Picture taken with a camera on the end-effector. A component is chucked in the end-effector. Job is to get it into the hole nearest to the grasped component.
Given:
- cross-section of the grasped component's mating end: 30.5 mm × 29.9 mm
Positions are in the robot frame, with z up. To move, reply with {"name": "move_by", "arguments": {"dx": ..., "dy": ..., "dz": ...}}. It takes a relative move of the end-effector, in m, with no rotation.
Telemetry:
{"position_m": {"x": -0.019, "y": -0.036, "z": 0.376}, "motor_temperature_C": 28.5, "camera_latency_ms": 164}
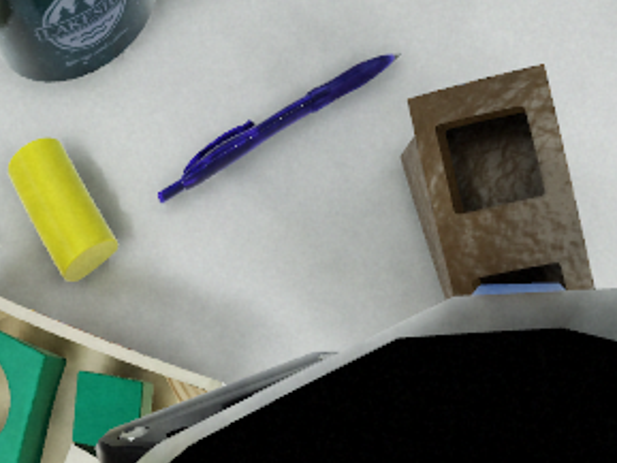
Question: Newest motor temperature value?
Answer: 28.5 C
